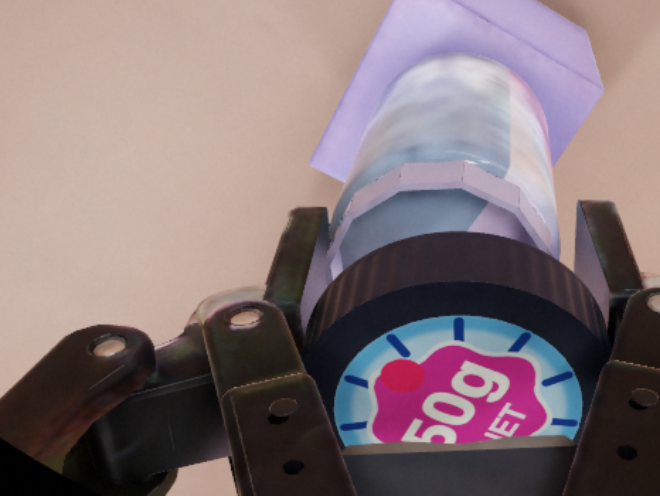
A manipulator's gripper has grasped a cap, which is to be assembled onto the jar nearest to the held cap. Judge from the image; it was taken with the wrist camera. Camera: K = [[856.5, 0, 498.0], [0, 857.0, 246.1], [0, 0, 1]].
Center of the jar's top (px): (440, 285)
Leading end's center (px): (457, 357)
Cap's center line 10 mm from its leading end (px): (457, 398)
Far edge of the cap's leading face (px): (444, 462)
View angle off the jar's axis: 32°
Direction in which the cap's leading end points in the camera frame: [-0.04, -0.55, 0.83]
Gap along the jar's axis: 23.7 mm
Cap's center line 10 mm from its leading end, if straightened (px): (454, 394)
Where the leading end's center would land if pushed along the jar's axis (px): (463, 285)
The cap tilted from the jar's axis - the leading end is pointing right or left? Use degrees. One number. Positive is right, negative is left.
-4
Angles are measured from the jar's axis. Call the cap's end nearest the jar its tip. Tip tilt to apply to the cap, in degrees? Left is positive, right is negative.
-4°
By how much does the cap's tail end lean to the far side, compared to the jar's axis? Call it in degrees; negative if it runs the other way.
4
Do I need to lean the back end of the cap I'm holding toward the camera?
Yes.
